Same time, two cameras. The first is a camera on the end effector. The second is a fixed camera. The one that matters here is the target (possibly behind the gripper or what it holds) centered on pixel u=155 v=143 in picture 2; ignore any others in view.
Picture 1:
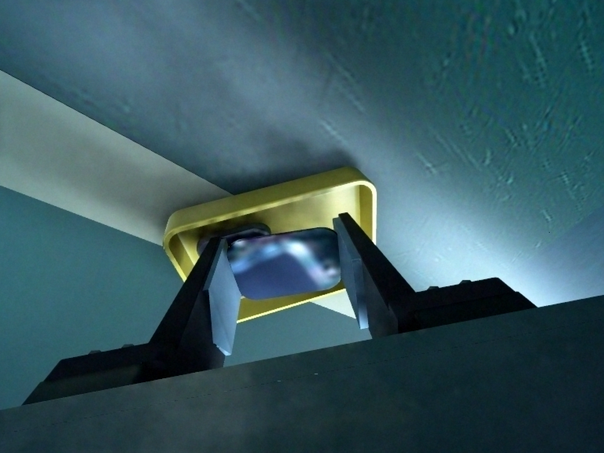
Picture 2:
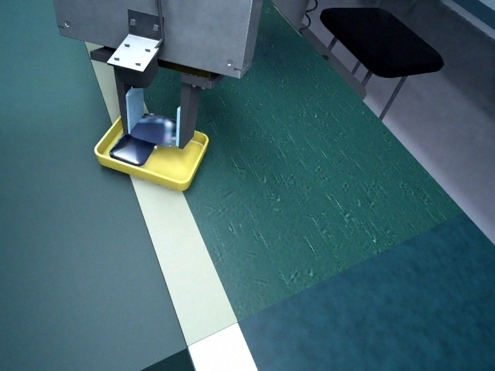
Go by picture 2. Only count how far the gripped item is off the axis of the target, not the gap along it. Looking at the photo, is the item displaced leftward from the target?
No
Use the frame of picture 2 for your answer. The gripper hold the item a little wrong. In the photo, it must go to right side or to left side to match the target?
Left side
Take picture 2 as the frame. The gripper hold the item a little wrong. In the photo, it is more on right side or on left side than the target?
Right side
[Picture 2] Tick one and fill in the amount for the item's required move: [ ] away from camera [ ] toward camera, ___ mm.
Toward camera, 8.1 mm
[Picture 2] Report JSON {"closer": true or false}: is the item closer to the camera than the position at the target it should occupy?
{"closer": false}
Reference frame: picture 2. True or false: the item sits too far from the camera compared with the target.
True
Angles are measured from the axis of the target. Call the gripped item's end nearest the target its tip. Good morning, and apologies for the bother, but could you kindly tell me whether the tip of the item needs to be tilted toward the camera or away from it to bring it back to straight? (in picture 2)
Away
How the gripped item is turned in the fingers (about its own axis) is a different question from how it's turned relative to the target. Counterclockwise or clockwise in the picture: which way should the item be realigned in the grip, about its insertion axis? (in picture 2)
counterclockwise
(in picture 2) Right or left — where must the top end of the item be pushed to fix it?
It must be pushed to the right.
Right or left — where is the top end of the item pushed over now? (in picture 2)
It is pushed over to the left.
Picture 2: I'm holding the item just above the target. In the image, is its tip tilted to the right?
Yes
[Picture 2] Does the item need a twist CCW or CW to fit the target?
It needs a 2° twist CCW.
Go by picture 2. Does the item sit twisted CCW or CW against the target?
It sits twisted 2° CW.
